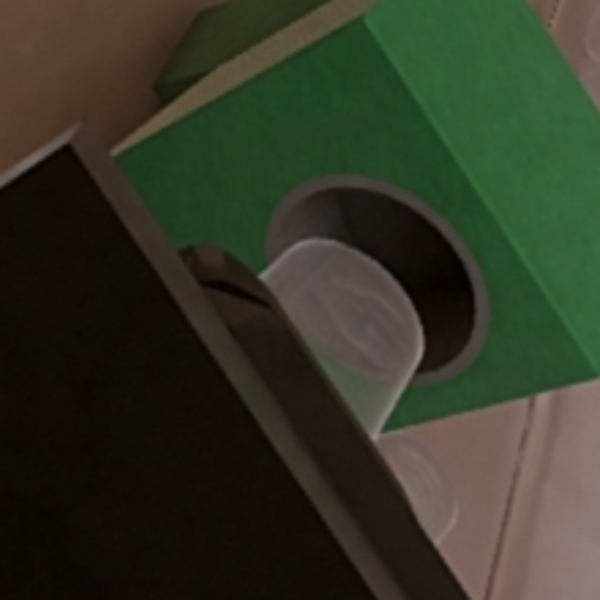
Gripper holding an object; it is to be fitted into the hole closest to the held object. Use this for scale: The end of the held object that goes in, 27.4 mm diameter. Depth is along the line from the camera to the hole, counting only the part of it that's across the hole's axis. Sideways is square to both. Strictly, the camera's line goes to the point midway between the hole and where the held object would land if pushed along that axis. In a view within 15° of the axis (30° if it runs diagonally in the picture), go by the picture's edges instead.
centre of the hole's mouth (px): (371, 282)
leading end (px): (352, 305)
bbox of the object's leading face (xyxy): [284, 235, 426, 373]
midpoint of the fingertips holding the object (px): (152, 519)
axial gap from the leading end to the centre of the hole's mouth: 2 mm
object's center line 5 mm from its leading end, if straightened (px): (338, 326)
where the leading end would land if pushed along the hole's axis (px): (358, 296)
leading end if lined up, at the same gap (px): (365, 291)

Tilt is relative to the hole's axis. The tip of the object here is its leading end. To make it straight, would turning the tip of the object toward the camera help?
No

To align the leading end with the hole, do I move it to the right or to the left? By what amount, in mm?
0 mm

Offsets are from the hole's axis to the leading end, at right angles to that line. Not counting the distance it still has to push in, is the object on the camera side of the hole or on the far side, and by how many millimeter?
On the far side, 4 mm.

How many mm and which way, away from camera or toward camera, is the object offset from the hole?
4 mm away from the camera.

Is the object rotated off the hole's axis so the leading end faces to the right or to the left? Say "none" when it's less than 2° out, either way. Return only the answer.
right
